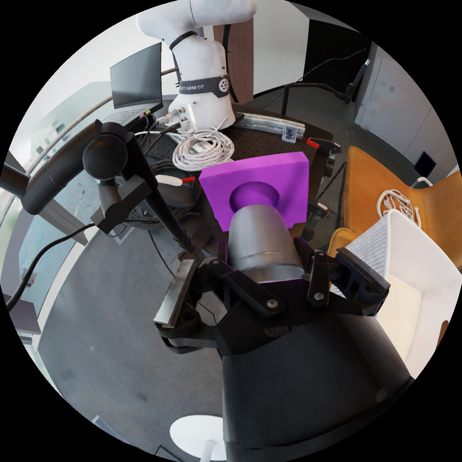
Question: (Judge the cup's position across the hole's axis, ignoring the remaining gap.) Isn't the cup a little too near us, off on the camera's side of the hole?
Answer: No
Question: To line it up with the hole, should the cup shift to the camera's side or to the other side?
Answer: the camera's side
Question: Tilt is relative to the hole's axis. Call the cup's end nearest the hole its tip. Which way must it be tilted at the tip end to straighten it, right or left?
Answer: right
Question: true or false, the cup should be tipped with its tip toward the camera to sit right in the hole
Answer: false
